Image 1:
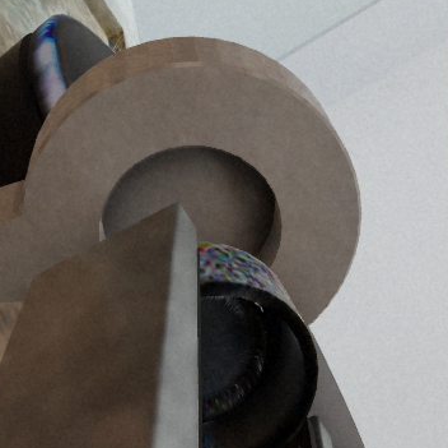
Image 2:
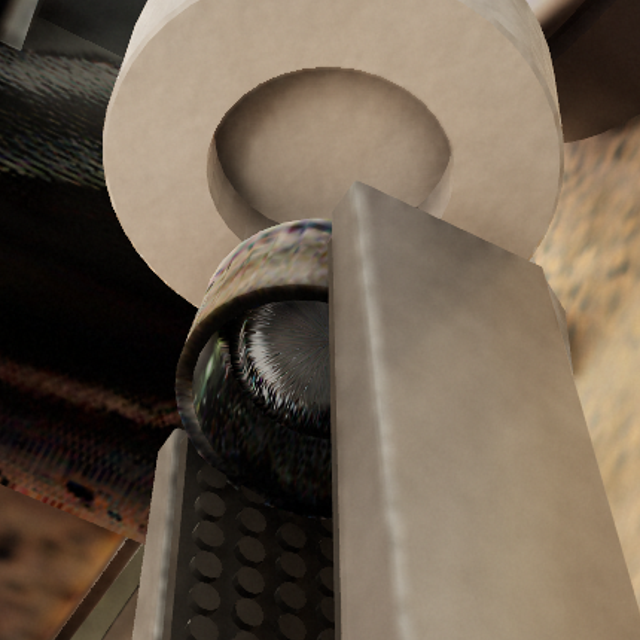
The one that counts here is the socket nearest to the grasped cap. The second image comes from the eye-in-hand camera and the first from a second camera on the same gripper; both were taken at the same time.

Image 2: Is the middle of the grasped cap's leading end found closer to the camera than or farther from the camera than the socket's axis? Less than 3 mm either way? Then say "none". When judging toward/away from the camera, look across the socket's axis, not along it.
none
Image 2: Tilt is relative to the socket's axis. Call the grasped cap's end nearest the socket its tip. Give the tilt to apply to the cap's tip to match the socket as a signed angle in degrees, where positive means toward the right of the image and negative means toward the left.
-6.6°
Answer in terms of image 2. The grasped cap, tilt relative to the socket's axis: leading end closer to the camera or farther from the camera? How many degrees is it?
3.6° farther
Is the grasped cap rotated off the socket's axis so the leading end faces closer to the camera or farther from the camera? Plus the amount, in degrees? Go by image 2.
3.6° farther
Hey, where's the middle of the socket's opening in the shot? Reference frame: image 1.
(190, 233)
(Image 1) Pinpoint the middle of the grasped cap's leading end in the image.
(190, 336)
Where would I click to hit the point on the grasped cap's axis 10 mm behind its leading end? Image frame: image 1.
(203, 373)
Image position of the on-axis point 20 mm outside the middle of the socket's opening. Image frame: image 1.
(198, 293)
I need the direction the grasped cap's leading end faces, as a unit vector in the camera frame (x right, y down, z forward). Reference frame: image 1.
[-0.13, -0.43, 0.89]
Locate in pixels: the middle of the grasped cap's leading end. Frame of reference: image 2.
(335, 329)
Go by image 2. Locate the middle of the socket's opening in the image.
(329, 175)
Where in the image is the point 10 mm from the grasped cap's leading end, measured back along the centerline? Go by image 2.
(320, 385)
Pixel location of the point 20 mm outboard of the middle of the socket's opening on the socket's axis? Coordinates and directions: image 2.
(319, 273)
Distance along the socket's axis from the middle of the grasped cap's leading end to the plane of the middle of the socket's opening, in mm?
29.0 mm
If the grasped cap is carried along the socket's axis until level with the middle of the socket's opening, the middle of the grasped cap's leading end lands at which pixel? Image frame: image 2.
(347, 179)
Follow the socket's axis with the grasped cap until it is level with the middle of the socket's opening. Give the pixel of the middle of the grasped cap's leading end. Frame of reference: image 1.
(181, 242)
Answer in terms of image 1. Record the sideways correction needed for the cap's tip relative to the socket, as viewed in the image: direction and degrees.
Right, 7.0°
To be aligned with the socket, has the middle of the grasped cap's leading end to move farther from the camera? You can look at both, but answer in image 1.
no
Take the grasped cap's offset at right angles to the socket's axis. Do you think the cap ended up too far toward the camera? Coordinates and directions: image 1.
No
